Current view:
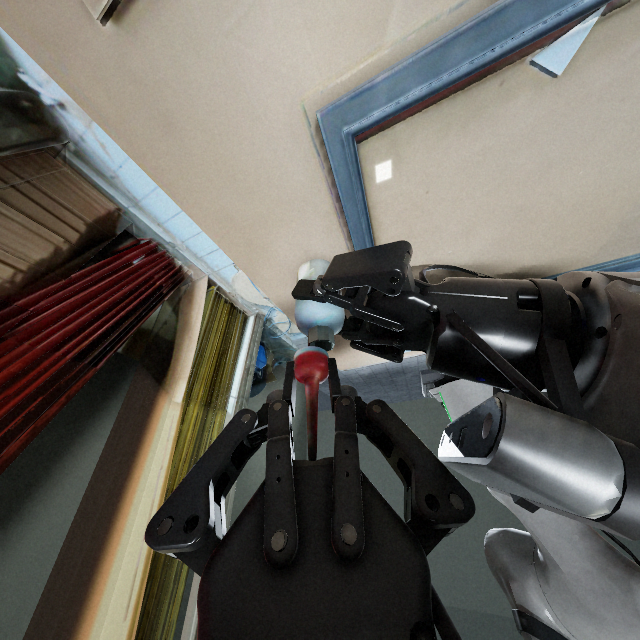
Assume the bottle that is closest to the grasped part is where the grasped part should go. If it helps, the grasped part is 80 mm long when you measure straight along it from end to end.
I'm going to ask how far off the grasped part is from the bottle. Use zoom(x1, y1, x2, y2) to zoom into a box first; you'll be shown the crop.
zoom(200, 300, 390, 490)
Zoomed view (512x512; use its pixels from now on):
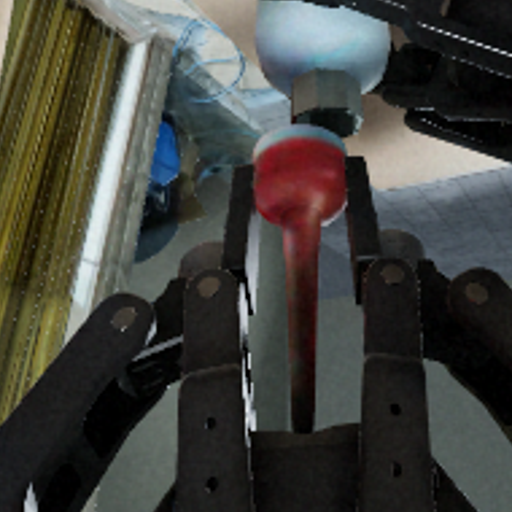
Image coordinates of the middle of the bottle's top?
(326, 125)
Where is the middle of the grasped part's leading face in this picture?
(300, 155)
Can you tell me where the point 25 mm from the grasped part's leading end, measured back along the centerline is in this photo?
(301, 222)
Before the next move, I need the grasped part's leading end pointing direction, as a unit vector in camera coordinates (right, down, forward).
[-0.05, -0.64, 0.77]
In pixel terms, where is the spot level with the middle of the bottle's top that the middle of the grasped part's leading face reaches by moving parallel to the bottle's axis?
(300, 126)
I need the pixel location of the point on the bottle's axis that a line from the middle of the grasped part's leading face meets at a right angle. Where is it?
(327, 154)
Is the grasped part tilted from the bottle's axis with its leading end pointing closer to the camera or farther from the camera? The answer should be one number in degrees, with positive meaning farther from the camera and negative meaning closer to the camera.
14
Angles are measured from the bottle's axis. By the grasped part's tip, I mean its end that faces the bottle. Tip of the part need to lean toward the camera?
Yes
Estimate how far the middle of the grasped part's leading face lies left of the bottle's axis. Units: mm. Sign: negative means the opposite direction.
9.0
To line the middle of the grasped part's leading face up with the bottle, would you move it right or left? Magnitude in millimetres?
9.0 mm right
